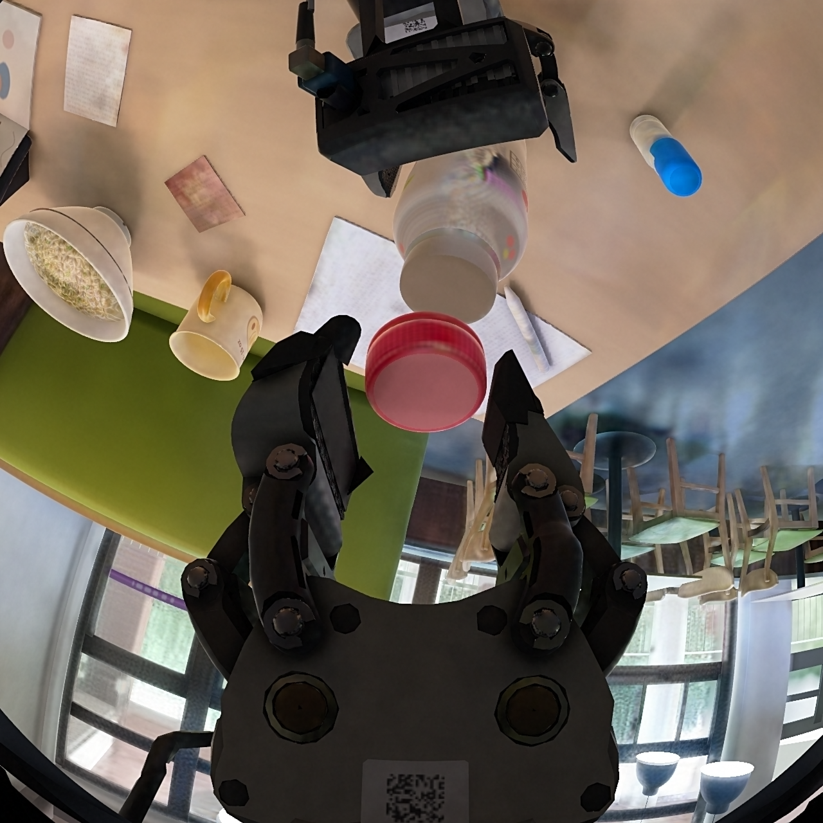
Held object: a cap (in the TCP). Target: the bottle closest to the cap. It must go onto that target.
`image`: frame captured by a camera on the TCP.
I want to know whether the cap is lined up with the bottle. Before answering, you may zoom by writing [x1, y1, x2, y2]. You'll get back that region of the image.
[350, 180, 590, 420]
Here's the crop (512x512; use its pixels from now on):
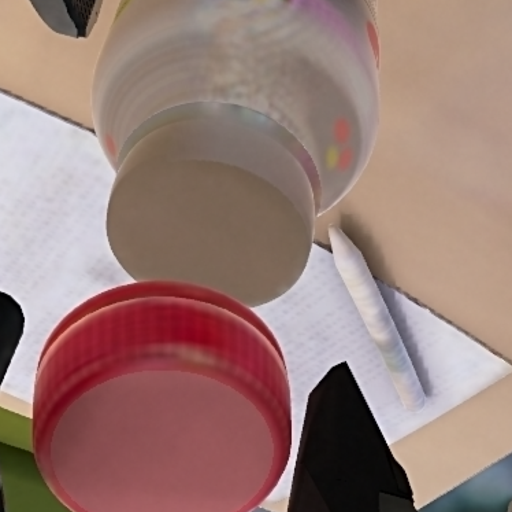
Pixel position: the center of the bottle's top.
[206, 241]
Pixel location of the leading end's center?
[161, 384]
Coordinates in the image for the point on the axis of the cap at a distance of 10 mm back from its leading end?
[161, 425]
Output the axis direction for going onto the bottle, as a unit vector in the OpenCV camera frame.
[0.20, -0.85, 0.49]
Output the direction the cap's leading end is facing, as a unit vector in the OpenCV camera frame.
[0.02, -0.72, 0.69]
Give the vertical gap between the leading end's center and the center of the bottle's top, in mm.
29.2
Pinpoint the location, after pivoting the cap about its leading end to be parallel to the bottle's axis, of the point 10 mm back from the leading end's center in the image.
[150, 434]
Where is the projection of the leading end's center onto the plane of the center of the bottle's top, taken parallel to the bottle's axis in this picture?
[189, 262]
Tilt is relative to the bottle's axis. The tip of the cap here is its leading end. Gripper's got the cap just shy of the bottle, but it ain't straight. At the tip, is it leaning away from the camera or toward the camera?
Away
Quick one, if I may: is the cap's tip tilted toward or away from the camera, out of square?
Away
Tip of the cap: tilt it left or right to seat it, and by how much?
Right by 8°
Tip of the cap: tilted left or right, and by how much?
Left by 8°
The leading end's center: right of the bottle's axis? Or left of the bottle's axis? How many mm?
2.2 mm left
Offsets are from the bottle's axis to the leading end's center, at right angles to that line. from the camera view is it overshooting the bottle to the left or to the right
to the left
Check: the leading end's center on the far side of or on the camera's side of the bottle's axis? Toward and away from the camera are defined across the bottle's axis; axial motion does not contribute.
far side
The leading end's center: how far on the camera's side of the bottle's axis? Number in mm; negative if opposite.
-6.0
